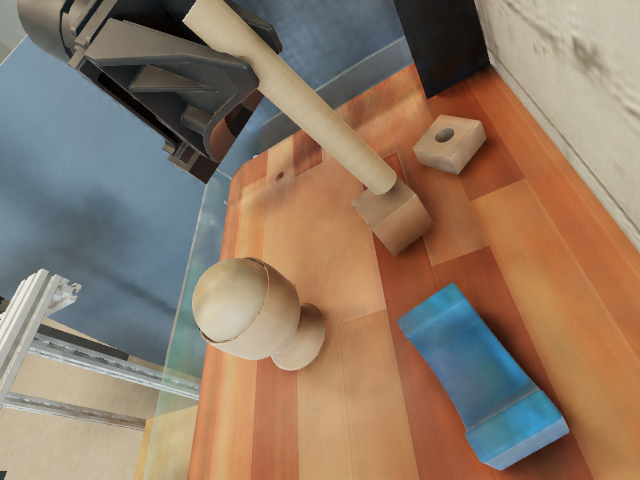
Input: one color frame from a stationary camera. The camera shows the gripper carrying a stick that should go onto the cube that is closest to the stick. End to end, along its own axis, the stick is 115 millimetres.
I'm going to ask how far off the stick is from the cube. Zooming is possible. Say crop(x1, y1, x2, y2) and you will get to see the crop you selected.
crop(300, 60, 500, 260)
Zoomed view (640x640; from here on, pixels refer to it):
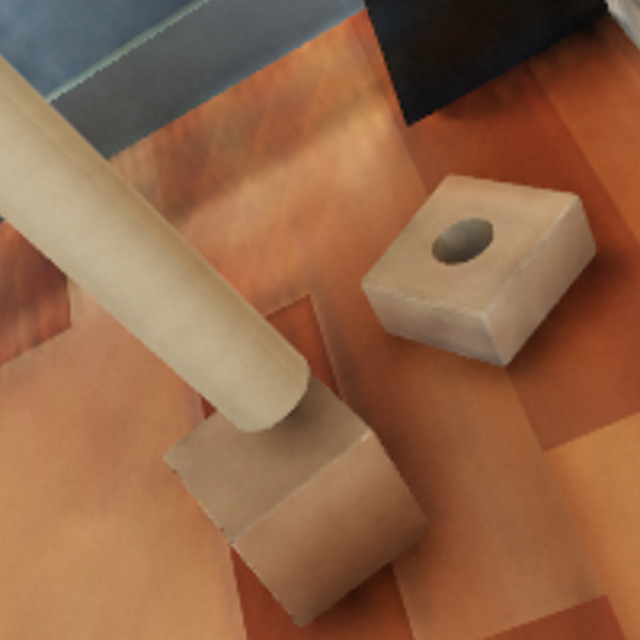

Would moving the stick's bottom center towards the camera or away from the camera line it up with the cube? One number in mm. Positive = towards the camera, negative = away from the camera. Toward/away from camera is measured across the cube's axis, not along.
0

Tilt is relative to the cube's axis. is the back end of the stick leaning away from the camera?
yes

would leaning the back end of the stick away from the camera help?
no

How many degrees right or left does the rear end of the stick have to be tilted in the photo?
8.9° right.

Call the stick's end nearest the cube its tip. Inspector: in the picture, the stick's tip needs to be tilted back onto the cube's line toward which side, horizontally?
Left

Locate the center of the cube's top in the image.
[260, 442]

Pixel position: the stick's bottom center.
[270, 393]

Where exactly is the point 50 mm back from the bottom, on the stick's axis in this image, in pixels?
[66, 192]

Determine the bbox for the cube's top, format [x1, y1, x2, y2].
[160, 349, 374, 544]

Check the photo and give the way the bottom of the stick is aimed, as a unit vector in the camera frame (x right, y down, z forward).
[0.68, 0.48, 0.55]

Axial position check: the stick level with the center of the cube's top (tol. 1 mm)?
no

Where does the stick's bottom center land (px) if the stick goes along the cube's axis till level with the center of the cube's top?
[290, 422]

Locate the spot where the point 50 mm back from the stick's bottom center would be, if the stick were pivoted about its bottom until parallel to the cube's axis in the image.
[118, 168]
